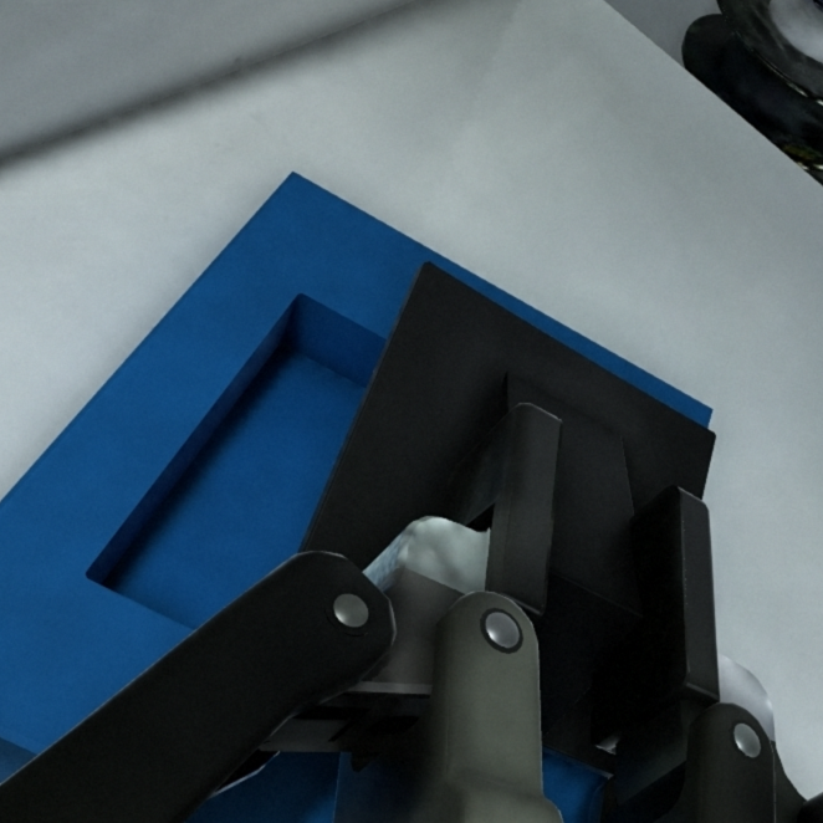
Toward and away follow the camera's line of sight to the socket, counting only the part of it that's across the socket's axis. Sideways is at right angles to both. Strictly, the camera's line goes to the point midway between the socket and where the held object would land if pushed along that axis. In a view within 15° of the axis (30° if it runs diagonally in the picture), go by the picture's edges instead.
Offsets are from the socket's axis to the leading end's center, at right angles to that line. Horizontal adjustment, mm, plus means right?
-20.5 mm
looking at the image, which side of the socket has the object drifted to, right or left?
right
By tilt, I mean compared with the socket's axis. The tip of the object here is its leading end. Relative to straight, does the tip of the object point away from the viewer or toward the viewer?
away
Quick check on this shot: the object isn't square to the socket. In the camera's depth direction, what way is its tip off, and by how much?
Away from the camera, 8°
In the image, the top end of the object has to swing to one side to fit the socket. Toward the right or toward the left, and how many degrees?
Toward the left, 14°
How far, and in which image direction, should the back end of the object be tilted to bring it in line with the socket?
14° to the left
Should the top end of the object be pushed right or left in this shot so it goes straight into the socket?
Left.
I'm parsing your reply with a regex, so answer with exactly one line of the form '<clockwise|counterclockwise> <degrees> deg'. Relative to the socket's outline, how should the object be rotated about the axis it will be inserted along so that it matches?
clockwise 9 deg
